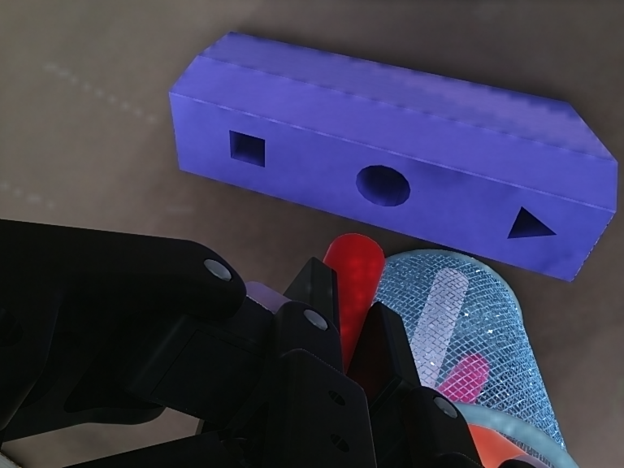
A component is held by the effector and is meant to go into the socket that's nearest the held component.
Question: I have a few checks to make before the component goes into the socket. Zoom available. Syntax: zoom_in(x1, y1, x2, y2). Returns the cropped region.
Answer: zoom_in(250, 50, 530, 330)
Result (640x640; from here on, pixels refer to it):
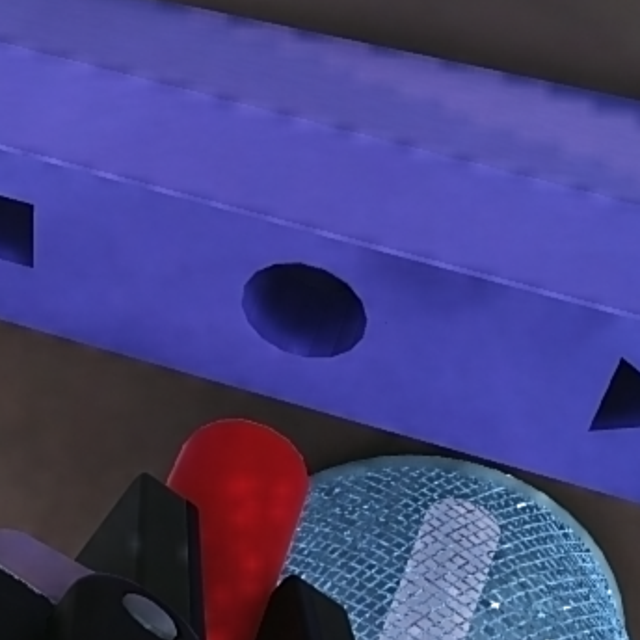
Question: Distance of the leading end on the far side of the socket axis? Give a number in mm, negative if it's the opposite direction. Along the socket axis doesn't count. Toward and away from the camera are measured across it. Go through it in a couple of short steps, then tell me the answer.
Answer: Leading end at (247,464), socket at (303,311)
Gap along the axis ≈ 30.0 mm
Pushed straight in, it lands at (312,290)
Its miss has a component of 22.9 px nearer to the camera
Scale that way ≈ 5.58 px/mm
Offset = 22.9 / 5.58 = 4.1 mm
Answer: -4.1
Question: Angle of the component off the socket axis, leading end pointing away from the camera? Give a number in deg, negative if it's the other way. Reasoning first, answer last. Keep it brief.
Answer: Leading end at (247,464)
10 mm back along its center line: (224,524)
If it were straight, that would be at (222,531)
The difference has a component of 6.4 px nearer to the camera
At about 5.35 px/mm, that's 6.4 / 5.35 = 1.2 mm
Its rear end leans asin(1.2 / 10) = 7° that way, so its leading end points further from the camera
Answer: 7
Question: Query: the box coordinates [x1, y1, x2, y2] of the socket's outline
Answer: [242, 263, 365, 357]
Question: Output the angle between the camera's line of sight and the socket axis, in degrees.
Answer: 45°
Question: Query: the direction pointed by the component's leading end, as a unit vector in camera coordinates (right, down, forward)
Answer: [0.31, -0.63, 0.71]
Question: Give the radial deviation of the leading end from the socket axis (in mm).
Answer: 4.1 mm
